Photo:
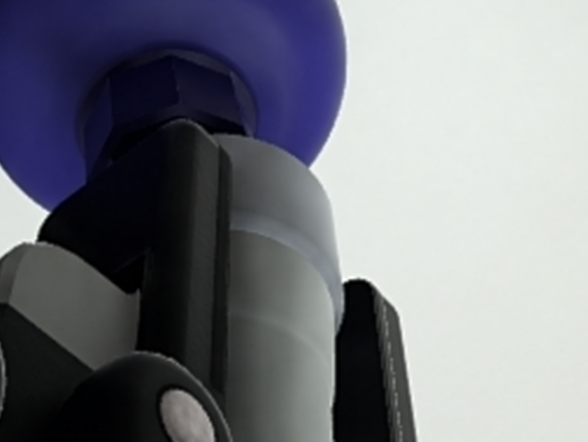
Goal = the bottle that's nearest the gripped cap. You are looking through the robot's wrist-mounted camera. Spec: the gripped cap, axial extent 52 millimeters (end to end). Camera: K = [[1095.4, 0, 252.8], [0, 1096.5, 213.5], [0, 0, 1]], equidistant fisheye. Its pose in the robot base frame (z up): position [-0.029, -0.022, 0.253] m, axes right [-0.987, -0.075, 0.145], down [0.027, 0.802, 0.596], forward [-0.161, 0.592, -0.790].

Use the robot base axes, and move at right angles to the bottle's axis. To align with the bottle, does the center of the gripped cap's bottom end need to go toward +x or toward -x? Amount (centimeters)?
+x, 0.47 cm
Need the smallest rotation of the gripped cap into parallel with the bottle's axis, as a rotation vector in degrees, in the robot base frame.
[0, -7, 0]
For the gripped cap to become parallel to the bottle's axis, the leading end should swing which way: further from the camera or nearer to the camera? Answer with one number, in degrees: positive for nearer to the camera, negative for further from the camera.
1.5
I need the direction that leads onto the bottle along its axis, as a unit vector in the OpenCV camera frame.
[-0.14, -0.60, 0.79]
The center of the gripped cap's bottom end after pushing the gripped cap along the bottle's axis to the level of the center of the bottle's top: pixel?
(216, 206)
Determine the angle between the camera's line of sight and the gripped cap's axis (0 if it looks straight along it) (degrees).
37.1°
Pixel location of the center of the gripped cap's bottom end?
(220, 227)
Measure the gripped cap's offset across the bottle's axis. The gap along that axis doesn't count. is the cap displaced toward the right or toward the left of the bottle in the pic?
toward the right
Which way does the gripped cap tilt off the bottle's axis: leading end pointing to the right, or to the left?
right
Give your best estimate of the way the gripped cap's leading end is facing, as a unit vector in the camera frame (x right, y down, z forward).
[-0.02, -0.59, 0.80]
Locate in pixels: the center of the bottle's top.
(176, 179)
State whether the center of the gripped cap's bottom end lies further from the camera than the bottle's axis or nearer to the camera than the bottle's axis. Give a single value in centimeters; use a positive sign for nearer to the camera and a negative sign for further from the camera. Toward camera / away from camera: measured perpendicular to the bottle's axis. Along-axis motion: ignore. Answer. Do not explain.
-0.48
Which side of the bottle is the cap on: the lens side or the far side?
the far side
